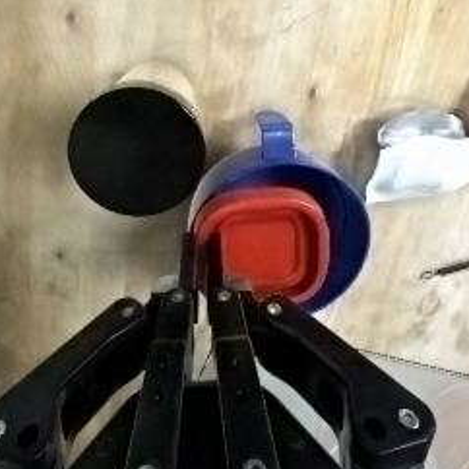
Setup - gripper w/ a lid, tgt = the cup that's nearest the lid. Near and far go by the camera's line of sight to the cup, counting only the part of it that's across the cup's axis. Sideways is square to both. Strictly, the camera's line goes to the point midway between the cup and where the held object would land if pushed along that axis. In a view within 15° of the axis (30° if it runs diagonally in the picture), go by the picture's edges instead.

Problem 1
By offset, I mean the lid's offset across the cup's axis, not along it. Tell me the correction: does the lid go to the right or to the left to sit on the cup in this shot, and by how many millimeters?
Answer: To the right, 11.7 millimeters
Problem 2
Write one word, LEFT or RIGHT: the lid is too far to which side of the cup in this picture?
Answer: LEFT
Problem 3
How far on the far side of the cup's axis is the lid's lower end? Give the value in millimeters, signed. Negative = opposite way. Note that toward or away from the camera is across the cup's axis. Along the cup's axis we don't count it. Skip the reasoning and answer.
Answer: -16.2
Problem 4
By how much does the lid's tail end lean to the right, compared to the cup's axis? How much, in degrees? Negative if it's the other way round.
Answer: -4
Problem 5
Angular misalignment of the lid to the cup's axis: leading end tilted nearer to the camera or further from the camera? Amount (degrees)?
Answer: nearer, 1°
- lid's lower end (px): (256, 248)
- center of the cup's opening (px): (280, 248)
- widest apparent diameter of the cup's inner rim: 180 px
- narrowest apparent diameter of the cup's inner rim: 151 px
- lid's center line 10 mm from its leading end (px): (259, 260)
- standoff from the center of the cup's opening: 14.2 mm
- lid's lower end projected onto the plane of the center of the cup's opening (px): (251, 233)
